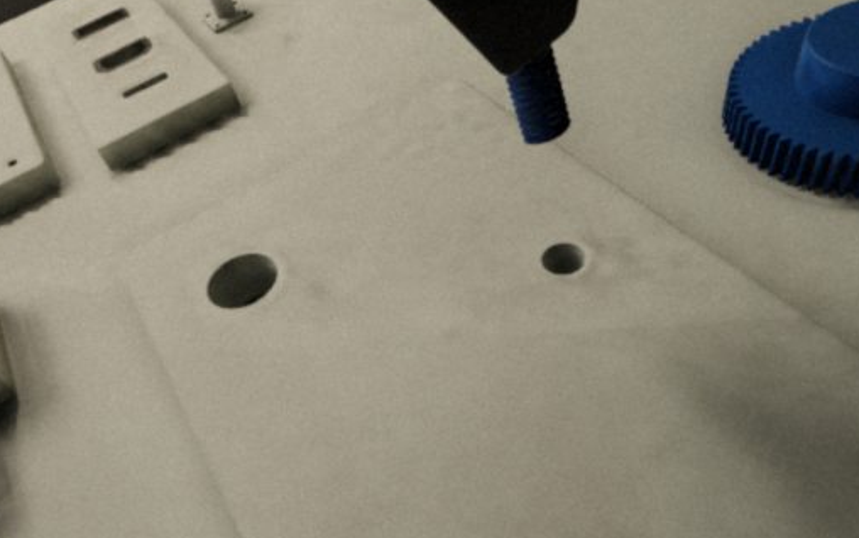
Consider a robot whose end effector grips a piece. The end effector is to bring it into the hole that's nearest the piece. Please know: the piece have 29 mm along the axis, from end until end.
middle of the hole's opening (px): (563, 258)
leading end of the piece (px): (546, 131)
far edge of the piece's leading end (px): (547, 119)
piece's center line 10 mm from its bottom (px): (531, 73)
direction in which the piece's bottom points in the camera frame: [0.38, 0.69, 0.61]
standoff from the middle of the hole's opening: 34.6 mm
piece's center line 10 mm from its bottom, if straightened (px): (544, 76)
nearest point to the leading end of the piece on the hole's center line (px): (561, 114)
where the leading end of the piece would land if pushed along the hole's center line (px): (552, 273)

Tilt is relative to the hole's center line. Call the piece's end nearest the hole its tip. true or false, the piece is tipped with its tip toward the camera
true

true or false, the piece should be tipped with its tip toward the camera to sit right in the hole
false

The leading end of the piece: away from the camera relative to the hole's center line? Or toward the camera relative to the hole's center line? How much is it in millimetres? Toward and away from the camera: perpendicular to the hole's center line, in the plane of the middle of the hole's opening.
toward, 4.2 mm

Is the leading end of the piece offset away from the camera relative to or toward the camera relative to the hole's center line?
toward

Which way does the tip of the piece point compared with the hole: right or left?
Right

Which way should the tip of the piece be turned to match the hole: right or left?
Left

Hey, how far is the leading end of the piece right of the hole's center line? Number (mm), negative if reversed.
-2.4

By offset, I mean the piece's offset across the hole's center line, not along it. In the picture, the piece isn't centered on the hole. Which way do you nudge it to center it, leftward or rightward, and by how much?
Rightward, 2.4 mm
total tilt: 15.5 deg
